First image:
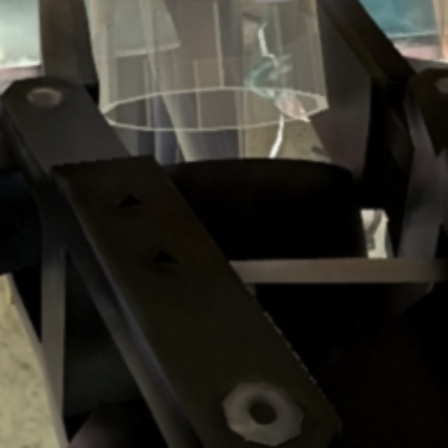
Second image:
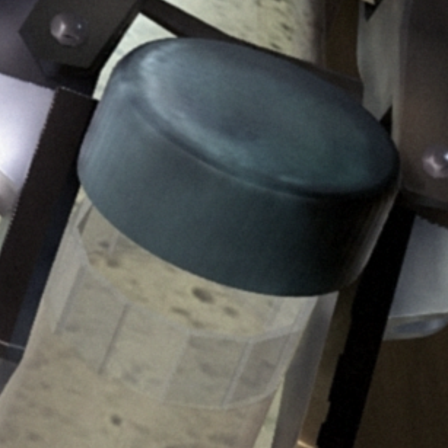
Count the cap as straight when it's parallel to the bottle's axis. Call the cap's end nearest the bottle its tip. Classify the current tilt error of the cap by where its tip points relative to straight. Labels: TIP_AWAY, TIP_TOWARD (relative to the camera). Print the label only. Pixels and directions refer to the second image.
TIP_TOWARD
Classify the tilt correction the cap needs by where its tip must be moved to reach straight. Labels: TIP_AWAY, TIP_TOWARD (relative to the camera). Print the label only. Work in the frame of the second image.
TIP_AWAY
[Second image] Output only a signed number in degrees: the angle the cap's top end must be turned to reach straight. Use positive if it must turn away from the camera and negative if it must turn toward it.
-4
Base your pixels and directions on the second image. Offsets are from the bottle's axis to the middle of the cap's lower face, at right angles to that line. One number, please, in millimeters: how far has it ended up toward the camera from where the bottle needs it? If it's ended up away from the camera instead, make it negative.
+3 mm
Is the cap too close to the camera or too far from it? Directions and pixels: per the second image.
Too close
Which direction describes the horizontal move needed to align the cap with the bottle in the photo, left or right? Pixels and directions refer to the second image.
Left
